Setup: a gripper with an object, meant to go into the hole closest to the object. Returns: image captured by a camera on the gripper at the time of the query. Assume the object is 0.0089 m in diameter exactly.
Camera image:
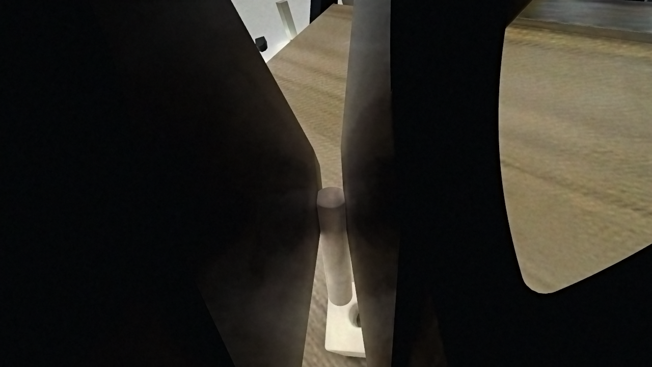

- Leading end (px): (340, 295)
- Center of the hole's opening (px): (359, 314)
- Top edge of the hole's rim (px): (358, 302)
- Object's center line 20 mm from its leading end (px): (337, 261)
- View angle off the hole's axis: 17 degrees
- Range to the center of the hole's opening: 14.2 cm
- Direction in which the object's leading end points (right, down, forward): [0.08, 0.78, 0.61]
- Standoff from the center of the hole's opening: 26.8 mm
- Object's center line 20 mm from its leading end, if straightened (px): (321, 280)
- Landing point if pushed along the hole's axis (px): (358, 309)

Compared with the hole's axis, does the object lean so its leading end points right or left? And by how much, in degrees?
14 degrees left

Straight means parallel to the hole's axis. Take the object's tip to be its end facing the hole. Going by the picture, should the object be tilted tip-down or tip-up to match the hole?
tip-up

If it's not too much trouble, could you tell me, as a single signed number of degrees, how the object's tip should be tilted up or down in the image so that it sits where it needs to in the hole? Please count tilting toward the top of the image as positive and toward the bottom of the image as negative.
+18°

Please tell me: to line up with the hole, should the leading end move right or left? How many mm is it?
0.1 mm right

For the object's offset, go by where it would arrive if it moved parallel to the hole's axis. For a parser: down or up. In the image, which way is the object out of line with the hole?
up

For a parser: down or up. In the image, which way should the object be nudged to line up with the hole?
down
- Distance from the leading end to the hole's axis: 2.0 mm
